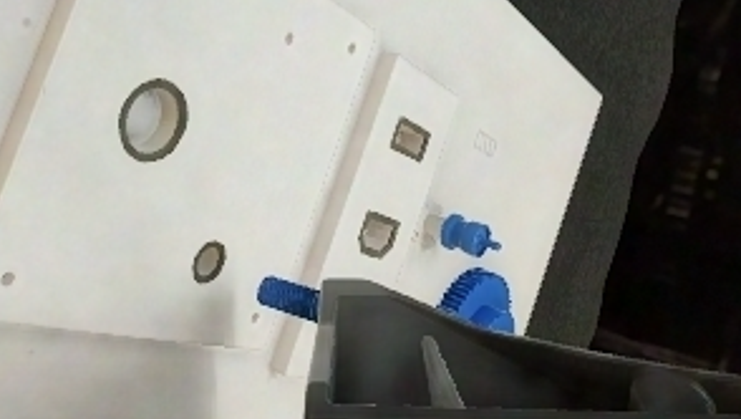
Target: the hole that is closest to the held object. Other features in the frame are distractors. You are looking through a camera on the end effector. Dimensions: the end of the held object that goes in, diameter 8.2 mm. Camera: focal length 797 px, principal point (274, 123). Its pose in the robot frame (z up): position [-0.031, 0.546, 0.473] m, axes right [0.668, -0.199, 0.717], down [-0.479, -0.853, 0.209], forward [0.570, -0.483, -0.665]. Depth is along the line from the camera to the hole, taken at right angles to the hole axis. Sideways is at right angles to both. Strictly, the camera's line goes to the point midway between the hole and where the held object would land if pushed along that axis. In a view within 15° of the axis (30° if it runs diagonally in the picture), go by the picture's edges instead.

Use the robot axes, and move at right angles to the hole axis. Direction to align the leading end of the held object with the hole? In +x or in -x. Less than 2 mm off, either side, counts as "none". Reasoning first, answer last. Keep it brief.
Move down in the image ≈ 0.0 mm, along [-0.82, -0.57, 0.00]
Move away from the camera ≈ -0.1 mm, along [0.57, -0.82, 0.00]
x: 0.0 × -0.82 + -0.1 × 0.57 = -0.1 mm
So: none

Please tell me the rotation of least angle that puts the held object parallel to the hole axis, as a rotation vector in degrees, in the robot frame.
[-3, -11, 0]

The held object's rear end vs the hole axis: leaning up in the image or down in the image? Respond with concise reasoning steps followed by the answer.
Leading end at (265, 289)
10 mm back along its center line: (297, 300)
If it were straight, that would be at (293, 303)
The difference has a component of 4.8 px up in the image
At about 3.91 px/mm, that's 4.8 / 3.91 = 1.2 mm
Its rear end leans asin(1.2 / 10) = 7° that way, so its leading end points down in the image
So: up

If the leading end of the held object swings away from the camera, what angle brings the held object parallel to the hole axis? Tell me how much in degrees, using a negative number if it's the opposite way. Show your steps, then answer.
Leading end at (265, 289)
10 mm back along its center line: (297, 300)
If it were straight, that would be at (293, 303)
The difference has a component of 3.3 px away from the camera
At about 2.26 px/mm, that's 3.3 / 2.26 = 1.5 mm
Its rear end leans asin(1.5 / 10) = 9° that way, so its leading end points towards the camera
So: 9

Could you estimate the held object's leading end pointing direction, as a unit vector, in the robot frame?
[-0.18, 0.05, -0.98]
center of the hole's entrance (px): (209, 262)
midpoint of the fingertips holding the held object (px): (347, 304)
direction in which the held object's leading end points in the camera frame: [-0.84, -0.16, 0.52]
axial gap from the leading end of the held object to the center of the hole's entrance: 22.7 mm
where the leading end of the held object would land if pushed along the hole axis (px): (209, 262)
